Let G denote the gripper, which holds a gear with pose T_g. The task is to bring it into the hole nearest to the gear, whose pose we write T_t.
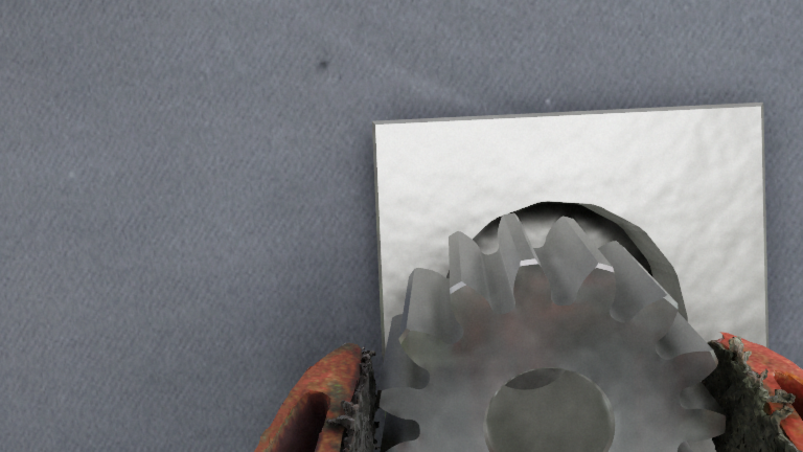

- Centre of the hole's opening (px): (560, 325)
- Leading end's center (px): (525, 344)
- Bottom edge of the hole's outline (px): (558, 449)
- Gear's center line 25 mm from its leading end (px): (548, 426)
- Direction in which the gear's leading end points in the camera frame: [0.06, -0.24, 0.97]
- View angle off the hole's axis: 14.5°
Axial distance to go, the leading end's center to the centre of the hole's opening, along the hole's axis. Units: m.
Unclear from nearly end-on: roughly 0.0100 to 0.0240 m. A look from the side would help.
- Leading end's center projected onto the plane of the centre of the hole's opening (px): (515, 328)
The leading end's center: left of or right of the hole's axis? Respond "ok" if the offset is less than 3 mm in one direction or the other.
Left
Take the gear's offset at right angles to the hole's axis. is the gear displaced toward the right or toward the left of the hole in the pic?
toward the left
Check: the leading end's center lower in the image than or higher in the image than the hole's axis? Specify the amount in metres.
Lower, 0.0006 m
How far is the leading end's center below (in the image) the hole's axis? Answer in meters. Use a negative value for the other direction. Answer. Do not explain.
0.0006
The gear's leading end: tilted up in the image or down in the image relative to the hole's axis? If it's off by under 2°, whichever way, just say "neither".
Up
